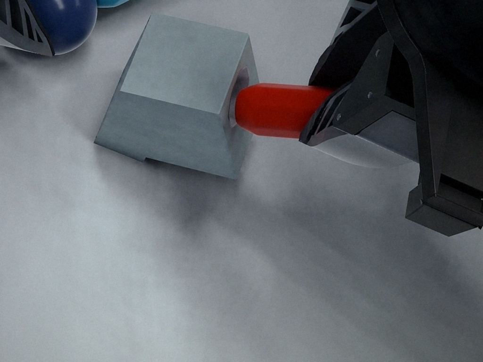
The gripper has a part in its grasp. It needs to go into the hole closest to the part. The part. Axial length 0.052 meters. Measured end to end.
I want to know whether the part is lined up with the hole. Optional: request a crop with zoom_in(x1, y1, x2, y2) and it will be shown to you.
zoom_in(190, 40, 320, 170)
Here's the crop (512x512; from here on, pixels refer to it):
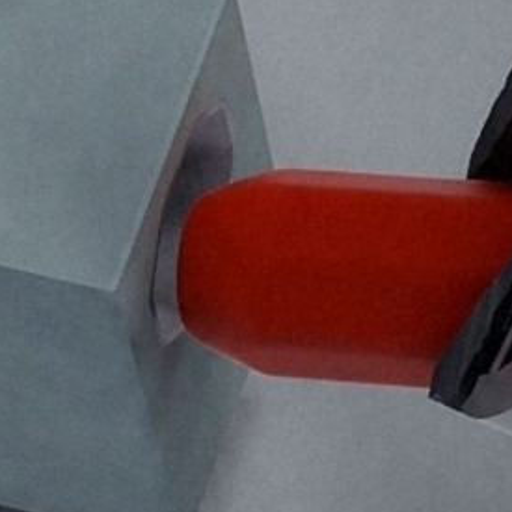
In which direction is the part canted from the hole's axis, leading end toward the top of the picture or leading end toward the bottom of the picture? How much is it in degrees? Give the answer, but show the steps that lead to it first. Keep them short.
Leading end at (195, 266)
20 mm back along its center line: (407, 281)
If it were straight, that would be at (404, 315)
The difference has a component of 33.7 px toward the top of the picture
At about 11.05 px/mm, that's 33.7 / 11.05 = 3.0 mm
Its tail end leans asin(3.0 / 20) = 9° that way, so its leading end points toward the bottom of the picture
Answer: 9° down
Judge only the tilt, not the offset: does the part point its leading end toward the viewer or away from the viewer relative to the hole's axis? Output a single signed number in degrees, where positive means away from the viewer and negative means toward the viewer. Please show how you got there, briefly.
If it were straight, the part would be seen about 75° from end-on
It's seen about 73° from end-on
Its tail end leans 75 - 73 = 2° toward the viewer, so its leading end points away from the viewer
Answer: 2
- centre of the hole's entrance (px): (193, 222)
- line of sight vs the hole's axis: 75°
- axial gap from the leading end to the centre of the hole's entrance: 1.7 mm
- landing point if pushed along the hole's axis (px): (177, 262)
